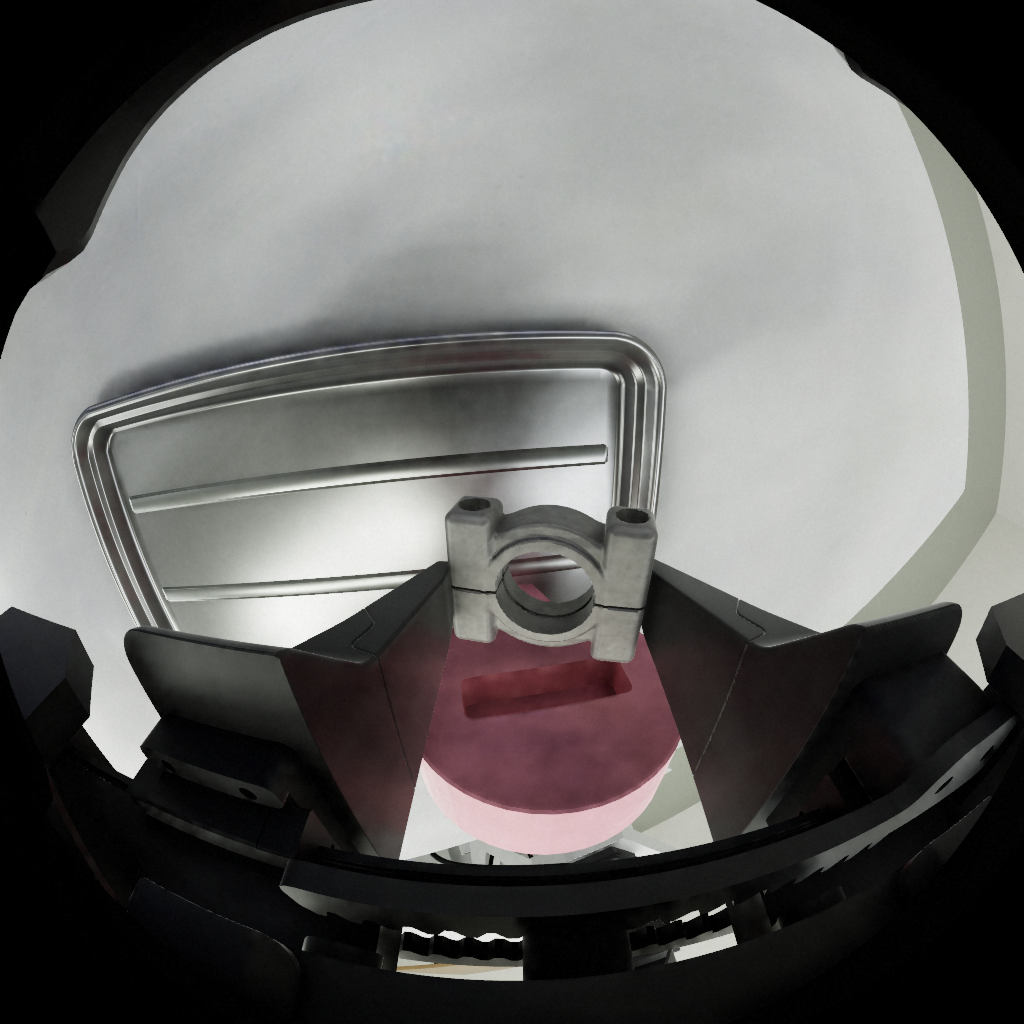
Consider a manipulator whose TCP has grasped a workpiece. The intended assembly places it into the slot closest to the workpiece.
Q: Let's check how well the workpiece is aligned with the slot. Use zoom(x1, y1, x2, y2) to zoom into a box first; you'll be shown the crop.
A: zoom(390, 540, 720, 870)
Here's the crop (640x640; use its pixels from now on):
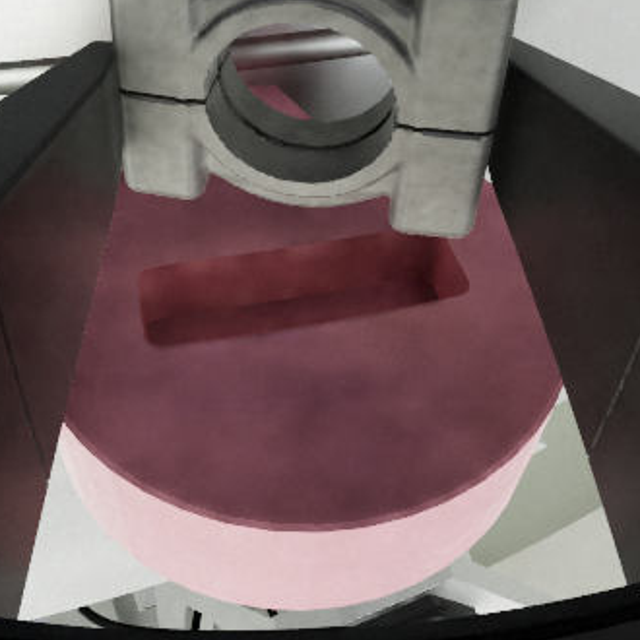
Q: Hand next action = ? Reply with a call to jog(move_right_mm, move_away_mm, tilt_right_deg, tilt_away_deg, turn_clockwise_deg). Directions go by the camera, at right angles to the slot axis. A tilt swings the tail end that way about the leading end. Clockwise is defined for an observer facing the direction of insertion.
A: jog(1.0, 0.6, -1, 0, -23)
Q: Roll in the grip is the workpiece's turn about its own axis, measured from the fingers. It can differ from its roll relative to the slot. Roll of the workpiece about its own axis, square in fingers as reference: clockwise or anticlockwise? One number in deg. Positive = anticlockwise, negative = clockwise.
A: -13
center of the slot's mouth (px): [303, 283]
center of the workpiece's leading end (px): [302, 194]
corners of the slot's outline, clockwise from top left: [134, 266], [436, 221], [475, 291], [145, 348]
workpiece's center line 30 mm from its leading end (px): [312, 8]
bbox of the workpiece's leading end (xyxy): [126, 143, 469, 246]
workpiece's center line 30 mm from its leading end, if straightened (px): [309, 7]
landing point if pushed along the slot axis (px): [297, 286]
